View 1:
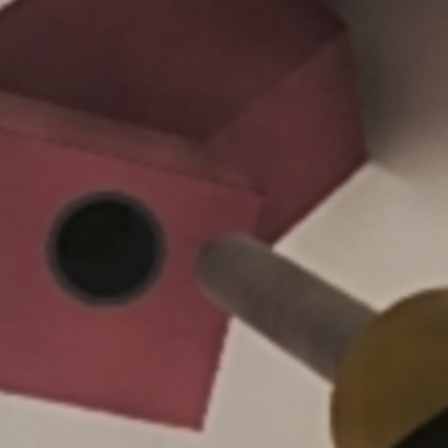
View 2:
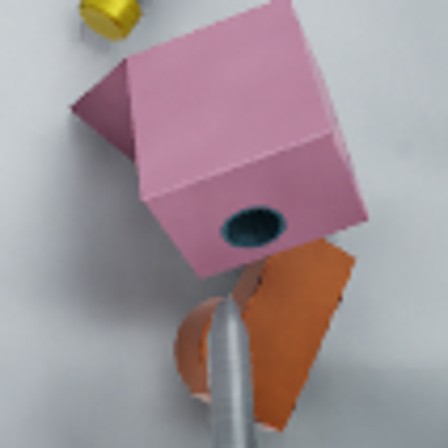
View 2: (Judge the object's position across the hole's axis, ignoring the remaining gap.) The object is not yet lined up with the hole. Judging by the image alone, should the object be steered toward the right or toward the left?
Toward the right
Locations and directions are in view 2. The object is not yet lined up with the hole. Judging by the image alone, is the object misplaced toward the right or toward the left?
Toward the left
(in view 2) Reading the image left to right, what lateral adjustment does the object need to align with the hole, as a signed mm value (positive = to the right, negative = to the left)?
+6.1 mm
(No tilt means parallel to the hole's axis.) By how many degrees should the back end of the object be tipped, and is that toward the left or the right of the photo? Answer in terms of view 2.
6°, toward the right.
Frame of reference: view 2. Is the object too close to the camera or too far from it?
Too far
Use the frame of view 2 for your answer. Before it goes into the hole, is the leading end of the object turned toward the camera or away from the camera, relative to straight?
toward
